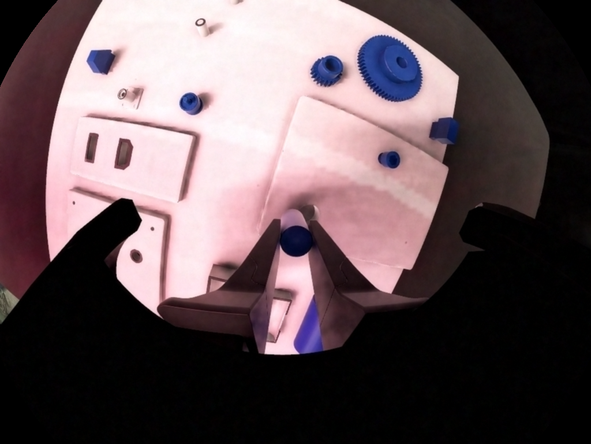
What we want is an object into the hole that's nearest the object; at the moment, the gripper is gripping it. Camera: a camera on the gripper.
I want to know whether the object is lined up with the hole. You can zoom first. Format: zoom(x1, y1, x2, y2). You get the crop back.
zoom(250, 160, 360, 270)
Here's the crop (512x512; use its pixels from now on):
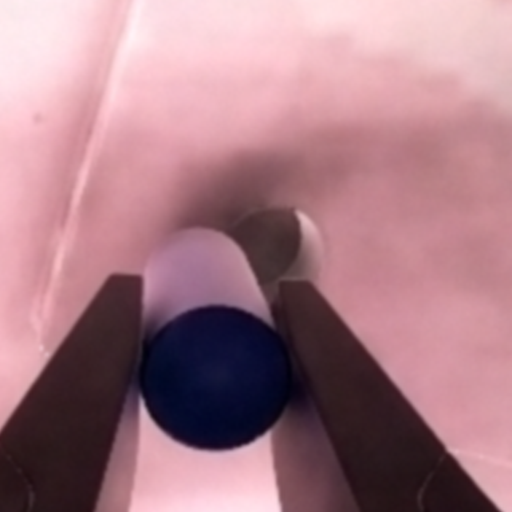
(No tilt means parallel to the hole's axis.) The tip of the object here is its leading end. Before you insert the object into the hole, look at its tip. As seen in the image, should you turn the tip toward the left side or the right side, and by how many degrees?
The left side, 7 degrees
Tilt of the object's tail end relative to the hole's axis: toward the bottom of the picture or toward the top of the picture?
Up
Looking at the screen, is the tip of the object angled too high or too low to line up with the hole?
Too low
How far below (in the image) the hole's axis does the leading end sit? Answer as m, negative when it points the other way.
0.0016
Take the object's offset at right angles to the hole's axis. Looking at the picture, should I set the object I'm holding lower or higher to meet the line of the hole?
higher
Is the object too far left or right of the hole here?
left
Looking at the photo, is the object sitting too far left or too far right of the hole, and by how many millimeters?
Too far left, 12.4 mm
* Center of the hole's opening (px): (271, 258)
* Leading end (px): (197, 280)
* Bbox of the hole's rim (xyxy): [218, 205, 323, 310]
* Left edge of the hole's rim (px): (217, 260)
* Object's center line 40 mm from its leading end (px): (209, 353)
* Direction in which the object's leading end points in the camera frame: [-0.05, -0.21, 0.98]
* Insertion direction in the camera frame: [-0.17, -0.28, 0.95]
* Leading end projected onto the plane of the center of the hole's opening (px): (192, 271)
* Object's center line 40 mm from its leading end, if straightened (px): (251, 375)
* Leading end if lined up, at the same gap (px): (278, 266)
